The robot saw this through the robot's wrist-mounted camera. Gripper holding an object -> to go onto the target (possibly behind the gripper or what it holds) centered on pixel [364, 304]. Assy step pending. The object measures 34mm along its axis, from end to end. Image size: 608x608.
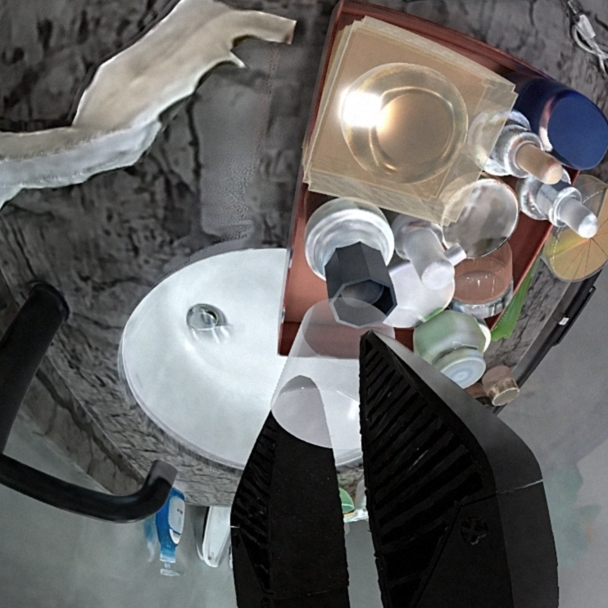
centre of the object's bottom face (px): (347, 335)
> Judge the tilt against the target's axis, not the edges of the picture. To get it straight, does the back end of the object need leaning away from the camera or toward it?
Away from the camera
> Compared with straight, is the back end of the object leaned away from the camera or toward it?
Toward the camera
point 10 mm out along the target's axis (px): (368, 323)
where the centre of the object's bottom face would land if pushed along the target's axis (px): (342, 303)
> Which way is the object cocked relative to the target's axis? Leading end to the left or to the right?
right
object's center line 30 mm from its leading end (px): (329, 410)
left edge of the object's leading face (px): (303, 335)
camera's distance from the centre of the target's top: 12.5 cm
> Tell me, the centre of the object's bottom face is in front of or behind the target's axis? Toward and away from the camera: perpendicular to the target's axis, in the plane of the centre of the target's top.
in front
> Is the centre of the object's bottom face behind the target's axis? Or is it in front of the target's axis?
in front
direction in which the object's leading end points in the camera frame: [0.16, -0.61, 0.78]
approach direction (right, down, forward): [-0.13, -0.66, 0.74]
